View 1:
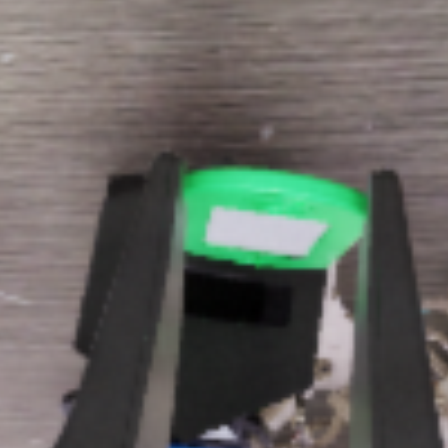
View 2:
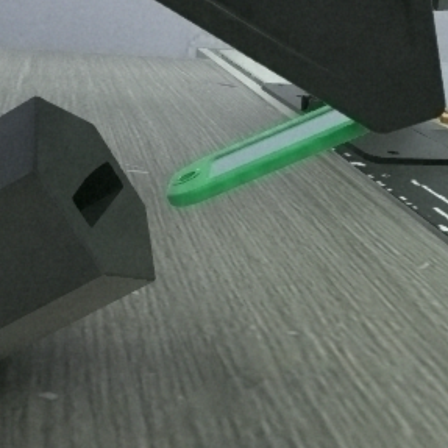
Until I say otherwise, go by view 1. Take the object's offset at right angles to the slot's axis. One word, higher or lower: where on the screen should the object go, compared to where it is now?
lower

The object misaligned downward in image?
No

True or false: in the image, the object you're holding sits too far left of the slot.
False

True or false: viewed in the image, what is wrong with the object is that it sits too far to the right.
True

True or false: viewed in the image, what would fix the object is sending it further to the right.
False

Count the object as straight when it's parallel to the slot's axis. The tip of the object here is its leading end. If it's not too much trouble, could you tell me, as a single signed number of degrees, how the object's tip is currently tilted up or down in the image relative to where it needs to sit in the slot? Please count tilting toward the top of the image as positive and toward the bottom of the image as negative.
-7°

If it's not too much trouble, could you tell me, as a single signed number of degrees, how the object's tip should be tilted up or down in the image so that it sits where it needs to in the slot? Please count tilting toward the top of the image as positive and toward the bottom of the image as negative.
+7°

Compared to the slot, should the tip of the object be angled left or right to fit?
Left.
